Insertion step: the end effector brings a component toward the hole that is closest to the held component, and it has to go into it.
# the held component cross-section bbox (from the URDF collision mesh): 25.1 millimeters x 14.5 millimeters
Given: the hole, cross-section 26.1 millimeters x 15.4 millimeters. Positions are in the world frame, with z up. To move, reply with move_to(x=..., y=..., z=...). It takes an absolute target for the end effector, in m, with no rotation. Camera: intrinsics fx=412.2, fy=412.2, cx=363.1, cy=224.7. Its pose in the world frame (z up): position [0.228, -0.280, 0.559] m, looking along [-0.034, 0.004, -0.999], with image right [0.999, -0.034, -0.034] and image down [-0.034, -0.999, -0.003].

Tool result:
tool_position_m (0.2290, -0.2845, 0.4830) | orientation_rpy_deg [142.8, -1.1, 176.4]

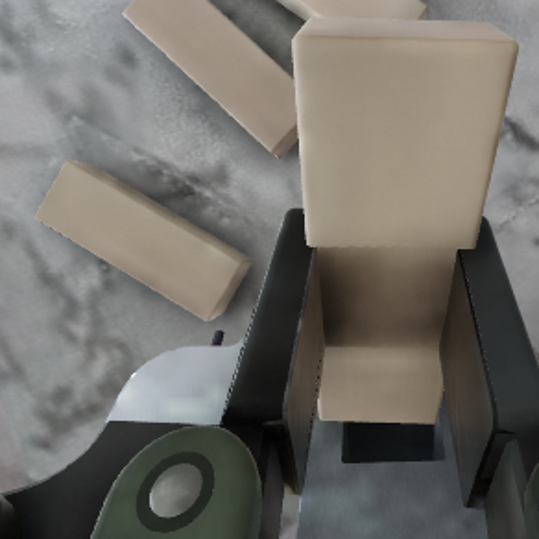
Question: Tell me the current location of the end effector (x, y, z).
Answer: (0.2290, -0.2845, 0.4830)
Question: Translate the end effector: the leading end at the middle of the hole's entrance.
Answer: move_to(x=0.2321, y=-0.3016, z=0.4667)
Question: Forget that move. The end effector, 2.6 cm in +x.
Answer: move_to(x=0.2550, y=-0.2845, z=0.4830)
